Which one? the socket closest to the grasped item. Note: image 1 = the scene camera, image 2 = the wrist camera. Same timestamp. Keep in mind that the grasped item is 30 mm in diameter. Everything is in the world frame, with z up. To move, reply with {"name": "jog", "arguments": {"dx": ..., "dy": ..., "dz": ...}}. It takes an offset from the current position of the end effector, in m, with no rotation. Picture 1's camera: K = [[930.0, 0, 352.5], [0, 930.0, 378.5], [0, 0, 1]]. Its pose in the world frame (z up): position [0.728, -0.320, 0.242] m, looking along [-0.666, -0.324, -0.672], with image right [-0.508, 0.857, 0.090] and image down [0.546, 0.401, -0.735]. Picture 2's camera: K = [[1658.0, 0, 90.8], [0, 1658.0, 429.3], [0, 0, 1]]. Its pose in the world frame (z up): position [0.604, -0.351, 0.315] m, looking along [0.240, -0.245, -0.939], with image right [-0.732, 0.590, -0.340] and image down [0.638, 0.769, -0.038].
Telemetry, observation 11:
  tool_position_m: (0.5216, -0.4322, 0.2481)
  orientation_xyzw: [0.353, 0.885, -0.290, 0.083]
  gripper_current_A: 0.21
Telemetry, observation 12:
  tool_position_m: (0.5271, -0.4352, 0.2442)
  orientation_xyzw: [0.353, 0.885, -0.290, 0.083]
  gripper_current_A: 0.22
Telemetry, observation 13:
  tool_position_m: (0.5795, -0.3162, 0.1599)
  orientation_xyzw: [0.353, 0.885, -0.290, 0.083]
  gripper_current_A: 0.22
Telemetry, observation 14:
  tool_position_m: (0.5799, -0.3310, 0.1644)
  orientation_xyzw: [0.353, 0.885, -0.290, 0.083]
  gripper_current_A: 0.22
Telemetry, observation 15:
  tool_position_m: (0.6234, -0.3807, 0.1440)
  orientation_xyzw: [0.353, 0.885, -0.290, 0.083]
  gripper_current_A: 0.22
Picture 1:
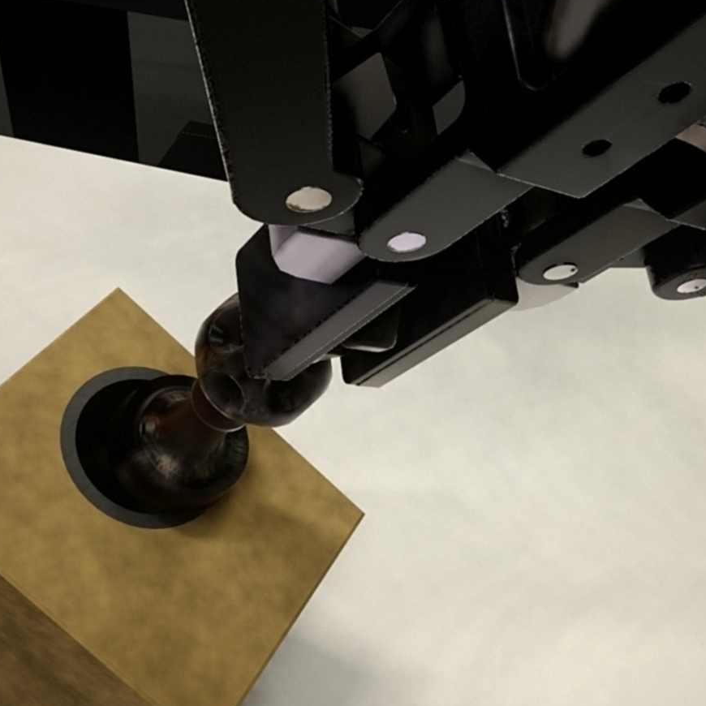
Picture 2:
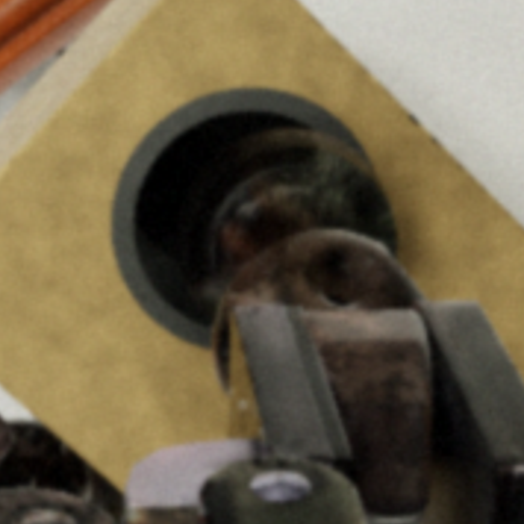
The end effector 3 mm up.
{"name": "jog", "arguments": {"dx": 0.0000, "dy": 0.0000, "dz": 0.0030}}
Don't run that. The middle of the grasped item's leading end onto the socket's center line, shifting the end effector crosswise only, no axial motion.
{"name": "jog", "arguments": {"dx": 0.0028, "dy": -0.0038, "dz": 0.0023}}
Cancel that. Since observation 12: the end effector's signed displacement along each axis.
(0.0963, 0.0545, -0.1002)
